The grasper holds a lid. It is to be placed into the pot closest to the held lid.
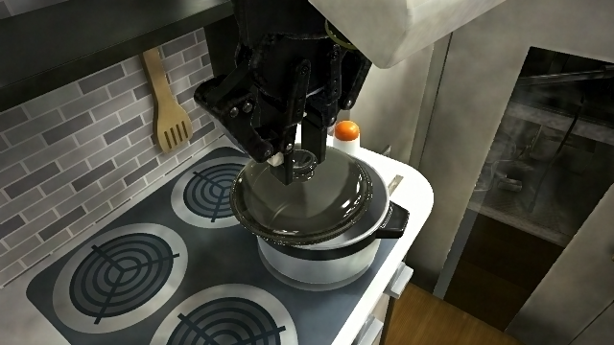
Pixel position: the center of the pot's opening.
[318, 191]

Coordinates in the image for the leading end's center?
[301, 195]

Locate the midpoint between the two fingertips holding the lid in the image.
[297, 167]

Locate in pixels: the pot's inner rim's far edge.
[316, 150]

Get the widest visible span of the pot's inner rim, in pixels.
134 px

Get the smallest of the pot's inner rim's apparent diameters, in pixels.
94 px

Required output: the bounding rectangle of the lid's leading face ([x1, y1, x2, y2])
[237, 156, 366, 245]

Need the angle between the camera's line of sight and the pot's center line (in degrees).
45.8 deg

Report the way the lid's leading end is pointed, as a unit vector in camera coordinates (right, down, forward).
[0.06, 0.77, 0.64]

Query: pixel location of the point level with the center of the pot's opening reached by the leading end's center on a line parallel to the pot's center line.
[301, 201]

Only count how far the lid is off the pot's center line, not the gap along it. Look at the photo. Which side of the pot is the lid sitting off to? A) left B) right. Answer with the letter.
A

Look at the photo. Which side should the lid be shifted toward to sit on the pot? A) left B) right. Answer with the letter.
B

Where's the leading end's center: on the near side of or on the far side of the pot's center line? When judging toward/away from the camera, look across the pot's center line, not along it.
Near side

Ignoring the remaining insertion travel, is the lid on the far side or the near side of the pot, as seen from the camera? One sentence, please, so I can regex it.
It is on the near side.

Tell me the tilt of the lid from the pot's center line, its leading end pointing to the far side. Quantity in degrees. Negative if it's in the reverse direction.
-1.4

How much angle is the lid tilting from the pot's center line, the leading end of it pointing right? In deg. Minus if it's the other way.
+1.9
